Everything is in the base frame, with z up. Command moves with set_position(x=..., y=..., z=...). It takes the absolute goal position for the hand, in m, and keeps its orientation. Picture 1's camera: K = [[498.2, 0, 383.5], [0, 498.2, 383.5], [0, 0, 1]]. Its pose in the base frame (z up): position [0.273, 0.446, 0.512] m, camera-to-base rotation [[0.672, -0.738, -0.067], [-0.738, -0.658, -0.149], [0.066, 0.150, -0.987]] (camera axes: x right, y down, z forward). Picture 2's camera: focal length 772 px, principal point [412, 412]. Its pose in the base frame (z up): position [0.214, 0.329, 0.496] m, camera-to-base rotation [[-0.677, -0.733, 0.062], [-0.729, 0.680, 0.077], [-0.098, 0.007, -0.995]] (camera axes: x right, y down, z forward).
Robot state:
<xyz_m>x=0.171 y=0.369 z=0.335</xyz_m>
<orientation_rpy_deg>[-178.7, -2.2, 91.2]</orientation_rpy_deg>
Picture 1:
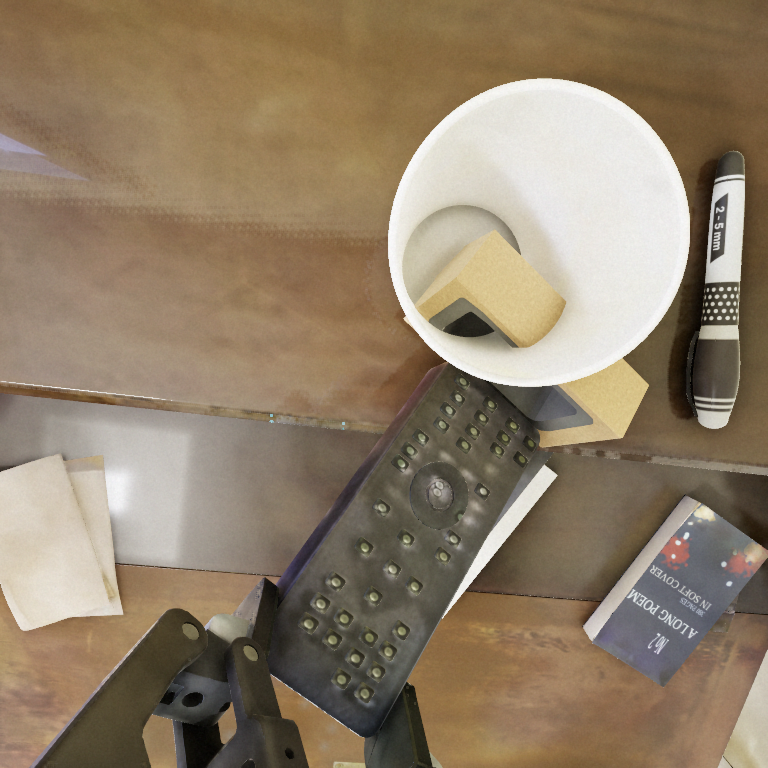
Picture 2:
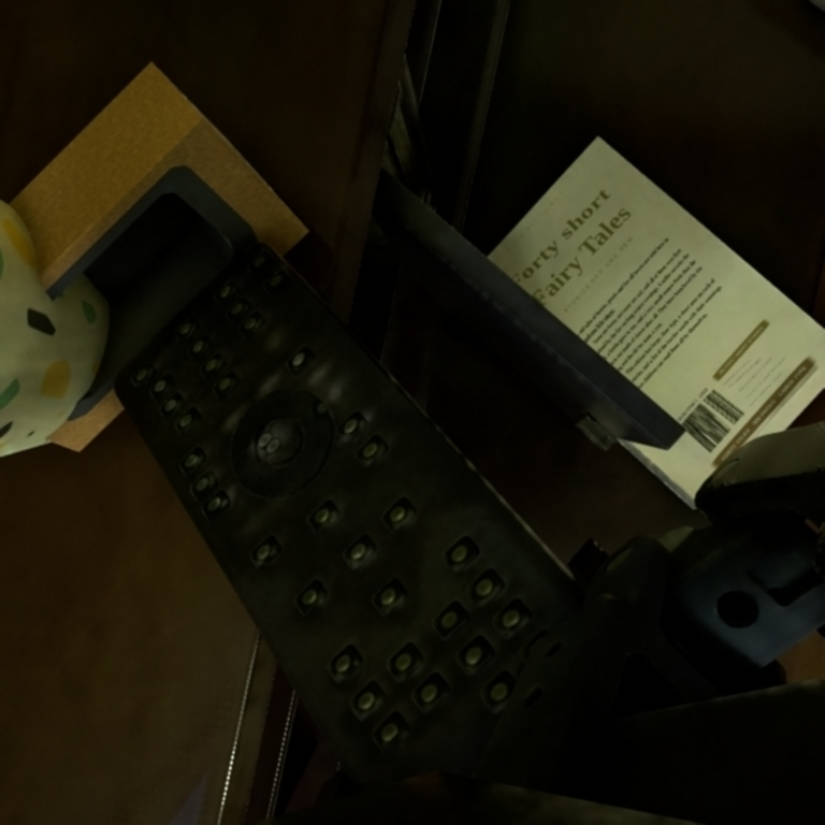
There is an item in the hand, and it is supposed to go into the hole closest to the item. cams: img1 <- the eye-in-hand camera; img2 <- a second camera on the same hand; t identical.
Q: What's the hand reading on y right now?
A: 0.369 m
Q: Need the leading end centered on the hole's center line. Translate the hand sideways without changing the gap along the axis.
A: set_position(x=0.182, y=0.378, z=0.356)
